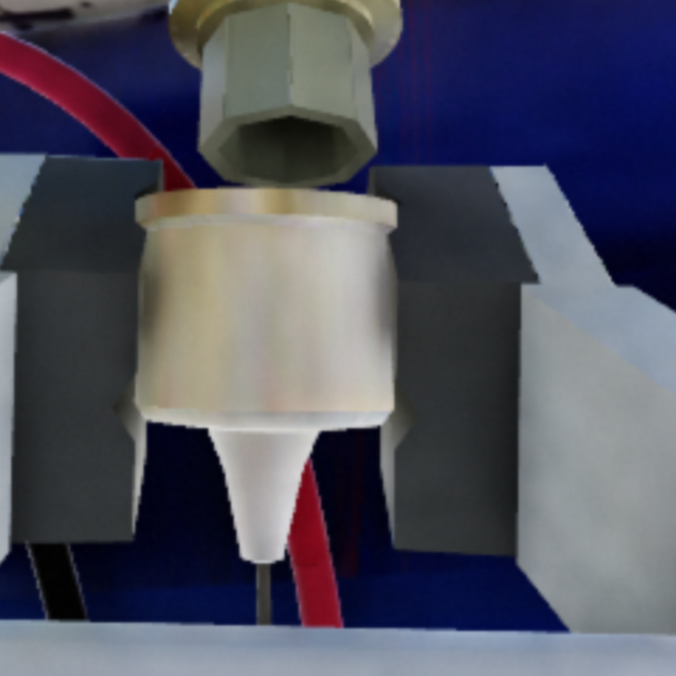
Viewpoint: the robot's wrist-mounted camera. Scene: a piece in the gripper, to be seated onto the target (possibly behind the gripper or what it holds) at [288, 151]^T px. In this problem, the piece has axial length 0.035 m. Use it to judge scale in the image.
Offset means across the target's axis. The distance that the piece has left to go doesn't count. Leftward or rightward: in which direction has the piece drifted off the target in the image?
Leftward
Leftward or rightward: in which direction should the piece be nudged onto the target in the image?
Rightward
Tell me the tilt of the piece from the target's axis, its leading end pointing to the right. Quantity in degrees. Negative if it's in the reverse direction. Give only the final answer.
+1
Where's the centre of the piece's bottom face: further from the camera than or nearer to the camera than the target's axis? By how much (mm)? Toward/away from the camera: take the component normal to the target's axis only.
2.0 mm further
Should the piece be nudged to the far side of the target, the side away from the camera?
No
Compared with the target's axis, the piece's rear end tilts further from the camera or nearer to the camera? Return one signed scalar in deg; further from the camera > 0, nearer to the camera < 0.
+17
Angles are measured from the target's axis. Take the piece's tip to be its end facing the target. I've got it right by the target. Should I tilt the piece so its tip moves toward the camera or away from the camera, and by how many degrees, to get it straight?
Tip away from the camera, 17°
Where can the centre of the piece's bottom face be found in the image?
(265, 205)
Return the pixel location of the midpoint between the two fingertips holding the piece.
(264, 235)
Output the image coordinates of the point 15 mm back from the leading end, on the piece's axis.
(263, 469)
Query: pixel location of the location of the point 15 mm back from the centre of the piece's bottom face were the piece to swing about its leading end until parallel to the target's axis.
(267, 462)
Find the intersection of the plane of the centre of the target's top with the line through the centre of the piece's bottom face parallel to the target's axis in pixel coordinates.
(265, 163)
